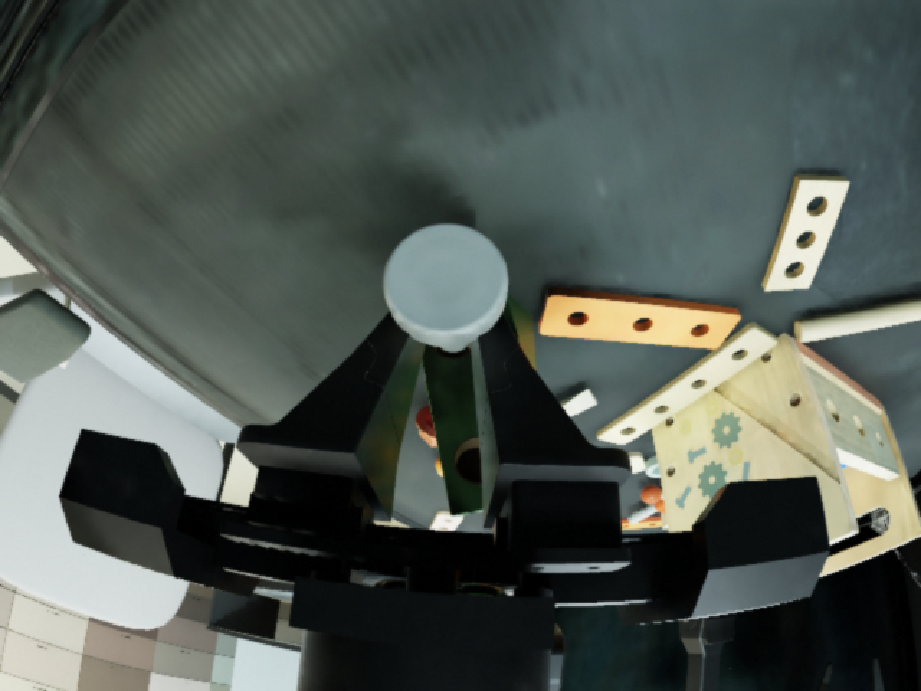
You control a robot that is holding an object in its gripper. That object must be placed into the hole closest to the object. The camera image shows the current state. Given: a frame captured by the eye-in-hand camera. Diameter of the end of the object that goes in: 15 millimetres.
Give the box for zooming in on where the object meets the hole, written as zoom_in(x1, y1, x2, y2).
zoom_in(380, 210, 530, 360)
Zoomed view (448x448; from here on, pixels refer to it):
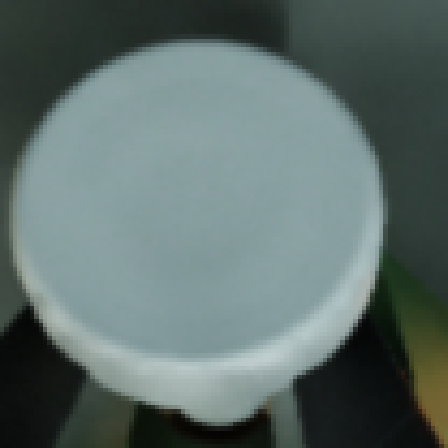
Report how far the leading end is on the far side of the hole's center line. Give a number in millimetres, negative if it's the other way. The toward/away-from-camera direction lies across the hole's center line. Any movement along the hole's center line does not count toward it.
0.2
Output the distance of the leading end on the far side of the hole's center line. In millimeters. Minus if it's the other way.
0.2
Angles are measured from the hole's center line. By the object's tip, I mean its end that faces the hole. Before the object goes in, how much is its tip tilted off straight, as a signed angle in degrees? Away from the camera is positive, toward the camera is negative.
+7°
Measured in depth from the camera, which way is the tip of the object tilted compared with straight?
Away from the camera
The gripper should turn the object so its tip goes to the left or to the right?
So the tip goes to the left.
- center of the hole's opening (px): [217, 381]
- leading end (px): [219, 371]
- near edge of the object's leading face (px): [222, 426]
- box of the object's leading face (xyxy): [163, 317, 276, 426]
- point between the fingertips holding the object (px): [227, 231]
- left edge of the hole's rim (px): [153, 384]
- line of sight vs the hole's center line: 23 degrees
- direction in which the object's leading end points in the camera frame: [0.03, 0.26, 0.97]
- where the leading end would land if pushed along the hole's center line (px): [220, 379]
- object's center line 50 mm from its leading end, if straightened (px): [209, 154]
